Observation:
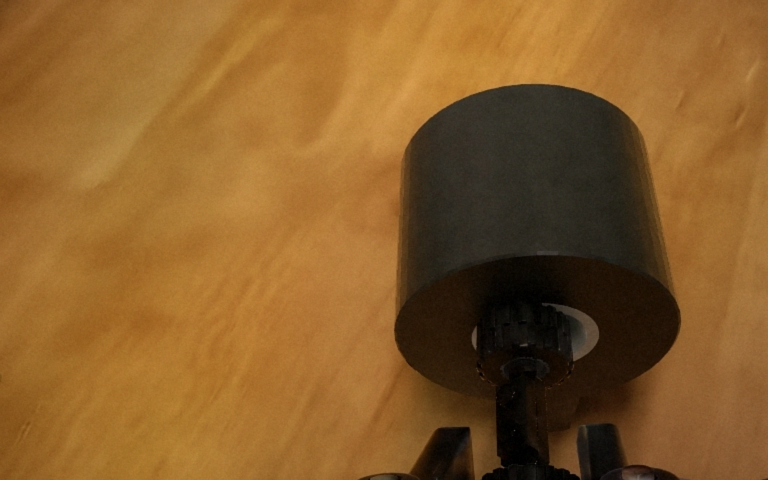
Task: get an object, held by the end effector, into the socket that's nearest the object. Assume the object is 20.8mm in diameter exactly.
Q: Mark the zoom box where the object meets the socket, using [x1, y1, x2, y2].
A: [330, 130, 680, 480]
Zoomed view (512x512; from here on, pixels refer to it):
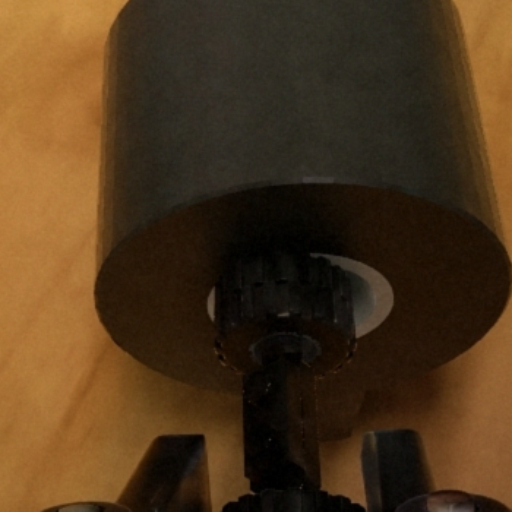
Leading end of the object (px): x=282, y=286
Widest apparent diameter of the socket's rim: 152 px
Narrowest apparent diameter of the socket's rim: 79 px
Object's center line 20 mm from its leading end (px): x=287, y=403
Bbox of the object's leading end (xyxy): [214, 247, 351, 322]
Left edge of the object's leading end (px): x=214, y=289
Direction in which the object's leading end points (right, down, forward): [0.06, -0.78, 0.63]
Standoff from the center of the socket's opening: 1.9 mm
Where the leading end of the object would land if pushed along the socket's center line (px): x=281, y=276

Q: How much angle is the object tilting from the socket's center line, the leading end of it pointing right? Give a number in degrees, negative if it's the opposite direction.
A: 1

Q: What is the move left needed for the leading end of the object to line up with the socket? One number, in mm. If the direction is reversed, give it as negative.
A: -2.5

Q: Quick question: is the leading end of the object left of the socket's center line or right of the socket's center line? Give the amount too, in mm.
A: 2.5 mm left

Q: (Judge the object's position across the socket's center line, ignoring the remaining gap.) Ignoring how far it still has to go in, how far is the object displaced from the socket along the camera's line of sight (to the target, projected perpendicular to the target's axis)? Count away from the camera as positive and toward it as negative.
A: -8.5 mm
